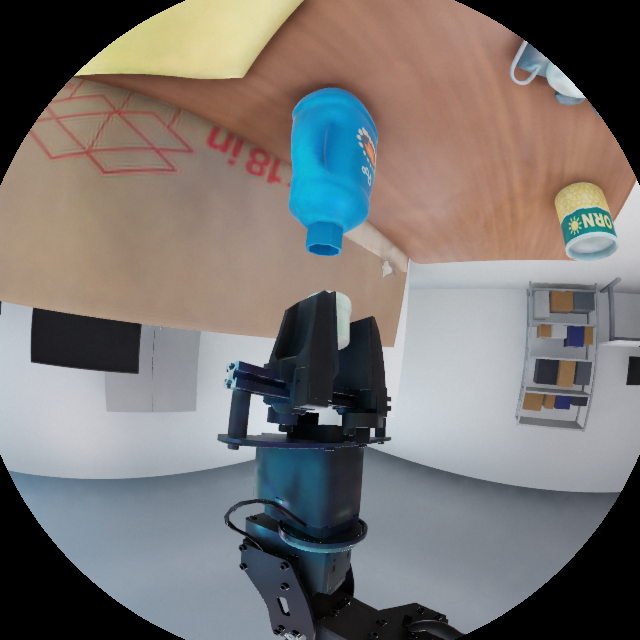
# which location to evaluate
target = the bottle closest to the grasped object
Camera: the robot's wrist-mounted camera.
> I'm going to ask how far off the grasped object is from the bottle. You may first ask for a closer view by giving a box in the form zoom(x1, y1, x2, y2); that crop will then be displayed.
zoom(270, 230, 380, 340)
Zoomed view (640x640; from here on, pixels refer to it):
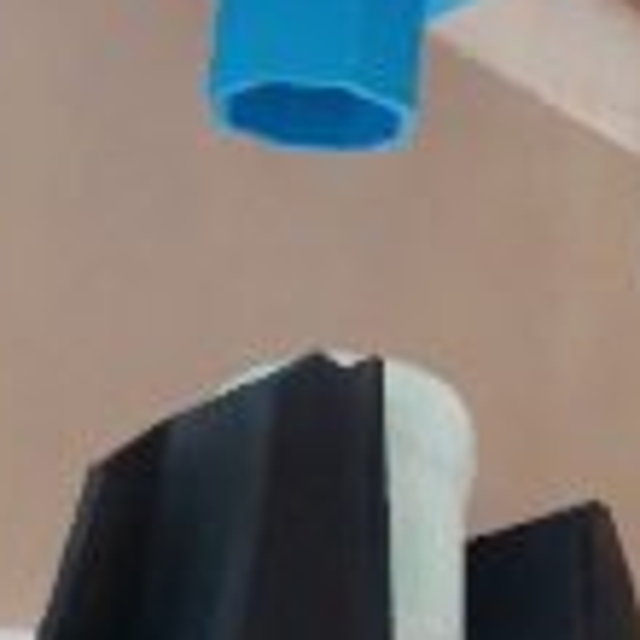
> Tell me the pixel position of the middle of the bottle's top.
(312, 117)
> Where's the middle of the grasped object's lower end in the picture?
(331, 430)
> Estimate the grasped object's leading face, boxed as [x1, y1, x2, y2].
[193, 348, 470, 500]
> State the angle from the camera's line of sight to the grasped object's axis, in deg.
57
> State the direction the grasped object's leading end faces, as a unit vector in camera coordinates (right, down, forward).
[-0.02, -0.87, 0.49]
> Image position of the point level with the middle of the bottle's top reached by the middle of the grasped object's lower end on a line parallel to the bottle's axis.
(363, 137)
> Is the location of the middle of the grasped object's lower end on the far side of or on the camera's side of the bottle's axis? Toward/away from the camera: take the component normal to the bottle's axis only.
far side
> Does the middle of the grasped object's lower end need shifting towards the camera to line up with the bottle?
yes
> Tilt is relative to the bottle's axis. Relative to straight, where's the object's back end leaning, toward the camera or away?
It's leaning toward the camera.
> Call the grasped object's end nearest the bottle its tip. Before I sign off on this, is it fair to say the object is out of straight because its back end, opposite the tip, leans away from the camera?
No
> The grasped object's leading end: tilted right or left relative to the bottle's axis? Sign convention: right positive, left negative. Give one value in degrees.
-7
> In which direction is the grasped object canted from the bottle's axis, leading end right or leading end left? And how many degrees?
7 degrees left
